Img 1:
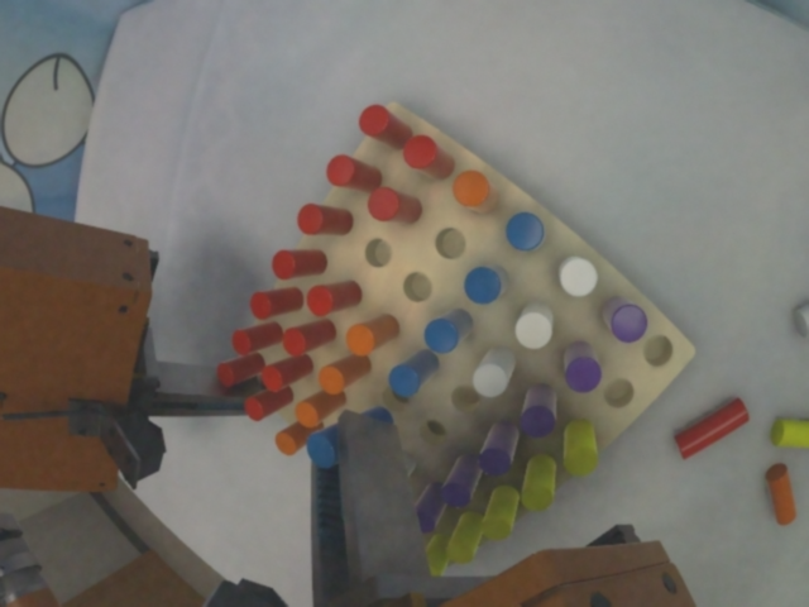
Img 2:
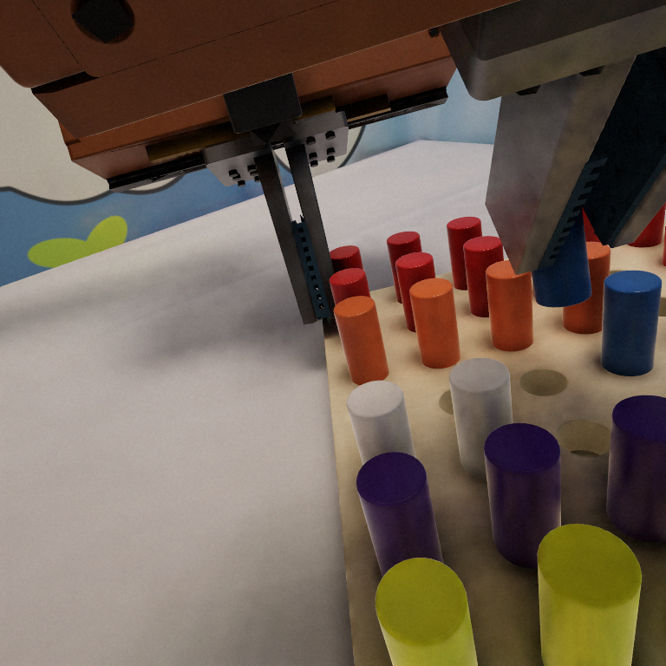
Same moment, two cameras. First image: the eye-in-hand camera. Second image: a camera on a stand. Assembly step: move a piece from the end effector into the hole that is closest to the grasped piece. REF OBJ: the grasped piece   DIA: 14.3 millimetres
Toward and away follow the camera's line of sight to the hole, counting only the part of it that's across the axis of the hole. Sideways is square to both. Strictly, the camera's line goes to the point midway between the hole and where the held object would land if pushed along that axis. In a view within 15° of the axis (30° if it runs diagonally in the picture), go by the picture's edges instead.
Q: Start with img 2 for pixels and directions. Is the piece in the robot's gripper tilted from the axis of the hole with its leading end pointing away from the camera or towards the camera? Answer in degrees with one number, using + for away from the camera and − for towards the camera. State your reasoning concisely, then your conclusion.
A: Leading end at x=563, y=298
10 mm back along its center line: x=558, y=264
If it were straight, that would be at x=563, y=265
The difference has a component of 2.2 px away from the camera
At about 1.58 px/mm, that's 2.2 / 1.58 = 1.4 mm
Its back end leans asin(1.4 / 10) = 8° that way, so its leading end points towards the camera
=> -8
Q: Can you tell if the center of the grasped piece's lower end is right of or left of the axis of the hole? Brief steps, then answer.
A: Leading end at x=563, y=298, hole at x=543, y=381
Gap along the axis ≈ 30.5 mm
Pushed straight in, it lands at x=563, y=385
Its miss has a component of 20.2 px right
Scale that way ≈ 3.5 px/mm
Offset = 20.2 / 3.5 = 5.8 mm
=> Right
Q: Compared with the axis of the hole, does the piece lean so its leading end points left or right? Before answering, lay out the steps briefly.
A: Leading end at x=563, y=298
10 mm back along its center line: x=558, y=264
If it were straight, that would be at x=563, y=265
The difference has a component of 4.5 px left
At about 4.06 px/mm, that's 4.5 / 4.06 = 1.1 mm
Its back end leans asin(1.1 / 10) = 6° that way, so its leading end points right
=> Right
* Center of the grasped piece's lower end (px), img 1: x=380, y=420
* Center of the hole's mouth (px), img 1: x=395, y=398
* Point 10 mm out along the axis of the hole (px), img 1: x=387, y=405
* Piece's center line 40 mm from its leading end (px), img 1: x=320, y=451
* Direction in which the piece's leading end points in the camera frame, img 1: [0.51, -0.05, 0.86]
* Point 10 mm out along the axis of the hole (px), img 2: x=542, y=355
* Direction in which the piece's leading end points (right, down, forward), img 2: [0.28, 0.91, 0.32]
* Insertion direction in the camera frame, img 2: [0.22, 0.85, 0.48]
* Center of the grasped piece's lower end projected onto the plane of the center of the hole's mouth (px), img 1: x=405, y=397
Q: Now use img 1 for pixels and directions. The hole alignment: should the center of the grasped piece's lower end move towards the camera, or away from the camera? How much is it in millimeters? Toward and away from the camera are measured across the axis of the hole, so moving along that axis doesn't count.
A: Away, 5.0 mm
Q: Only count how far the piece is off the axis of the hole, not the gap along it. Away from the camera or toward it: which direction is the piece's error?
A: Toward the camera.
